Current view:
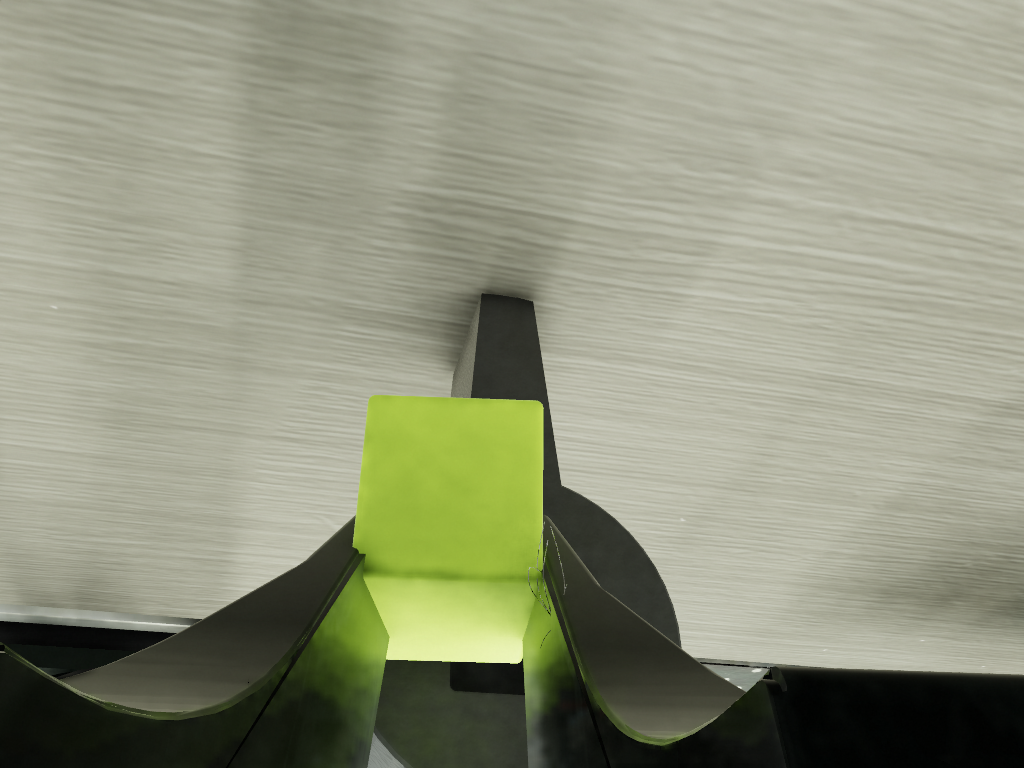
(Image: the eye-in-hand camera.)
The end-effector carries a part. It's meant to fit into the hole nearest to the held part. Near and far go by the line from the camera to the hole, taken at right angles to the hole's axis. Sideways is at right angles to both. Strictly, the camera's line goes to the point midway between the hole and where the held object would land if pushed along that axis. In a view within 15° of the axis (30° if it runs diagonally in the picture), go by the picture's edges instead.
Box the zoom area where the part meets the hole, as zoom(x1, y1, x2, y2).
zoom(140, 248, 660, 768)
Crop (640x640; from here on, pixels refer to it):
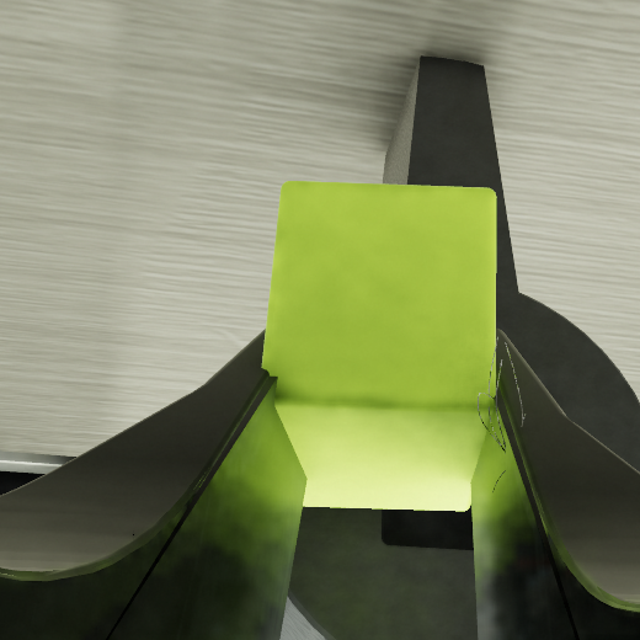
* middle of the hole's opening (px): (465, 461)
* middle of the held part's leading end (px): (388, 419)
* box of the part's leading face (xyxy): [298, 333, 472, 512]
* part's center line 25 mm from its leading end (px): (386, 365)
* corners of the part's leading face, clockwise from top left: (313, 333), (472, 338), (470, 512), (298, 507)
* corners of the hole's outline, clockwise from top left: (384, 372), (538, 387), (551, 555), (381, 544)
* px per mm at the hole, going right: 5.8
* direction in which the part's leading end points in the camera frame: [-0.04, 0.48, 0.88]
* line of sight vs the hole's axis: 27 degrees
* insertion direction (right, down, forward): [-0.26, 0.59, 0.77]
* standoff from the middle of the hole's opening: 28.9 mm
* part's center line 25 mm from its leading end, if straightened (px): (429, 339)
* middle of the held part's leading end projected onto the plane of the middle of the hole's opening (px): (352, 491)
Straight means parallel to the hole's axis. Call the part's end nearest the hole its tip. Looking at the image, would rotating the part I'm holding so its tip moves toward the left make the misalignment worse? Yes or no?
No
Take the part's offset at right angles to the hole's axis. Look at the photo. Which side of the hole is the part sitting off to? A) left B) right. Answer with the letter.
A
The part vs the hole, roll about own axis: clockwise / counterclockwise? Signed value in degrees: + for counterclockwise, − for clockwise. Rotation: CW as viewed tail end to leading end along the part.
-1
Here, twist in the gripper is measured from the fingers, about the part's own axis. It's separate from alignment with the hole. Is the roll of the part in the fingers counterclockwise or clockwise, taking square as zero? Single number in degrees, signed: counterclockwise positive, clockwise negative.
0
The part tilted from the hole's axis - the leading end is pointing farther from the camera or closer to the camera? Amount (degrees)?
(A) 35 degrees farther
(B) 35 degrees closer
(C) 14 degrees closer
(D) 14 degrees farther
D
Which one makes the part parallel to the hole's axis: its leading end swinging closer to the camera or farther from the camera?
closer
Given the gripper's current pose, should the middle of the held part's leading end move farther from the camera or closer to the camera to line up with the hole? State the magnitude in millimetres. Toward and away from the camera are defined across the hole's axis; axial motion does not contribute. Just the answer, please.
15.6 mm farther
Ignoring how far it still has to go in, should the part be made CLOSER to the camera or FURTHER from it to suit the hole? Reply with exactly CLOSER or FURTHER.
FURTHER
